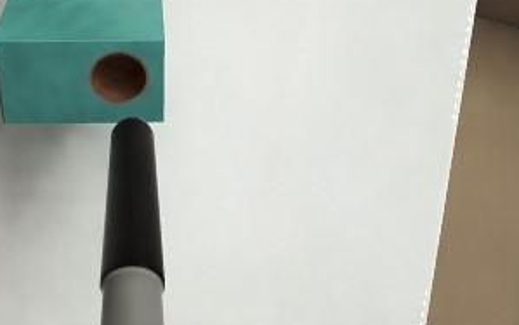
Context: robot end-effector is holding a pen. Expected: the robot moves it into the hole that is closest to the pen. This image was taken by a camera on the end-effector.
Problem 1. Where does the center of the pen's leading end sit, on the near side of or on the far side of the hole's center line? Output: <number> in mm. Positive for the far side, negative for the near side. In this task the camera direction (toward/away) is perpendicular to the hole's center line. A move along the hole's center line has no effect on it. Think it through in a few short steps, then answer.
Leading end at x=132, y=130, hole at x=119, y=77
Gap along the axis ≈ 28.3 mm
Pushed straight in, it lands at x=133, y=73
Its miss has a component of 5.2 px to the near side
Scale that way ≈ 2.92 px/mm
Offset = 5.2 / 2.92 = 1.8 mm
Answer: -1.8
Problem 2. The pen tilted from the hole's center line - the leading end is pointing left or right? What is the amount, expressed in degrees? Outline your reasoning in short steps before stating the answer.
Leading end at x=132, y=130
50 mm back along its center line: x=132, y=280
If it were straight, that would be at x=130, y=280
The difference has a component of 2.6 px right
At about 5.14 px/mm, that's 2.6 / 5.14 = 0.5 mm
Its tail end leans asin(0.5 / 50) = 1° that way, so its leading end points left
Answer: 1° left
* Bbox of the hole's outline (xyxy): [91, 54, 146, 100]
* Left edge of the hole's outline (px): x=91, y=76
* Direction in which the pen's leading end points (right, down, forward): [-0.02, -0.53, 0.85]
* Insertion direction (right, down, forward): [-0.01, -0.53, 0.85]
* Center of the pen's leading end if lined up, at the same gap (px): x=116, y=135
